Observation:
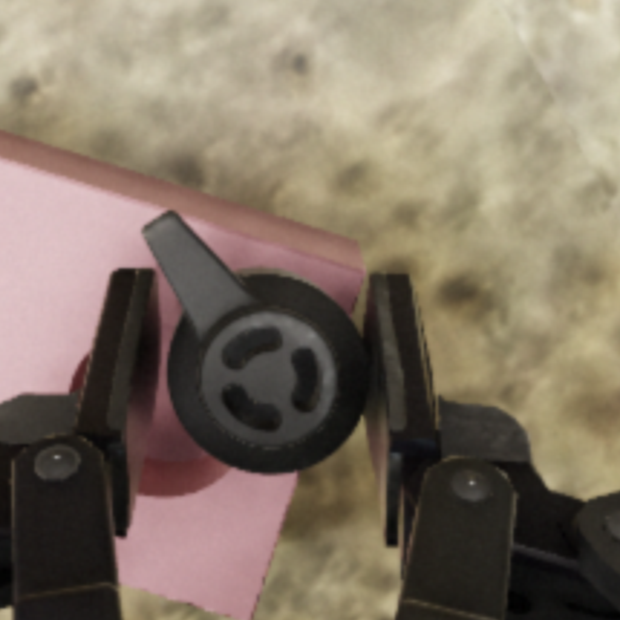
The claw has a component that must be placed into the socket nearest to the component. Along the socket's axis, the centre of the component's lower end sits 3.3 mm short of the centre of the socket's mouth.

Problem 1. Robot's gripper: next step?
Swing the component's rear end 10° away from the viewer, pivoting on its leading end. Shift the component 14.7 mm to the left and 15.5 mm away from the viewer. Then push it straight in.

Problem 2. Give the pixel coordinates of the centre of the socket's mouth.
[159, 410]

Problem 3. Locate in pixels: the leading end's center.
[263, 355]

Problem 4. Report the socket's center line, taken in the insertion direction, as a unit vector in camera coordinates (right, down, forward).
[0.04, -0.14, 0.99]

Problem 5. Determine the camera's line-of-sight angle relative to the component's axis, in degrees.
6°

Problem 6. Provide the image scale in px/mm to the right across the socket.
5.7

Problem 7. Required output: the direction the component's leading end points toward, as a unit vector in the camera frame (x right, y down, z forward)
[-0.04, 0.02, 1.00]

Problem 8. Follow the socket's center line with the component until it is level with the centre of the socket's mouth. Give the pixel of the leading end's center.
[264, 350]
